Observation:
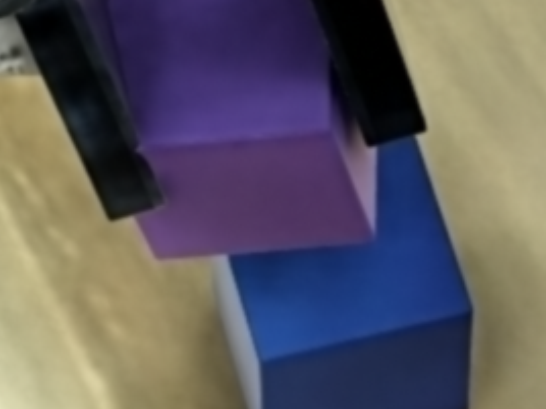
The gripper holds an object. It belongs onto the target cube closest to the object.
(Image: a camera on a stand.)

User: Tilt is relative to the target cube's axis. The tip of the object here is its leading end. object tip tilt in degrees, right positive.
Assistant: 11
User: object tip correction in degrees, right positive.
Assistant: -11
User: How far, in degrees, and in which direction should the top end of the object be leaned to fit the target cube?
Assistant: 11° to the right
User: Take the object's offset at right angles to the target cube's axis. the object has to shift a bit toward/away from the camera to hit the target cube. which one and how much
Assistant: toward, 3.7 mm
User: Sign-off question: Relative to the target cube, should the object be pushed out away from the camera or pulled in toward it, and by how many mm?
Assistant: In toward the camera, 3.7 mm
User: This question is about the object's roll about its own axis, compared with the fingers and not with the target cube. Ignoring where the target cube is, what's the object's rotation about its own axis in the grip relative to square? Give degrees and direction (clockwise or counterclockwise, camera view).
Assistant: 13° clockwise
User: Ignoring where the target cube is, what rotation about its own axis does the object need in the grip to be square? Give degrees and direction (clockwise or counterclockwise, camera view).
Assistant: 13° counterclockwise
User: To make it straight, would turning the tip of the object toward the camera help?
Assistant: Yes
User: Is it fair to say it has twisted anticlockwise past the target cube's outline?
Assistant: No
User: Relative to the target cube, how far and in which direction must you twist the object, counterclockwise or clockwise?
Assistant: Twist it 16° counterclockwise.
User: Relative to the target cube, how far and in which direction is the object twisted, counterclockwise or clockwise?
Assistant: It's twisted 16° clockwise.
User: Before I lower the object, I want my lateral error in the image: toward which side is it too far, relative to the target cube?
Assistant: The left.
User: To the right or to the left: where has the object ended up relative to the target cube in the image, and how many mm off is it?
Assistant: To the left, 8.0 mm
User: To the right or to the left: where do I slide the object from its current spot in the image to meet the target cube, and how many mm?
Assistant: To the right, 8.0 mm
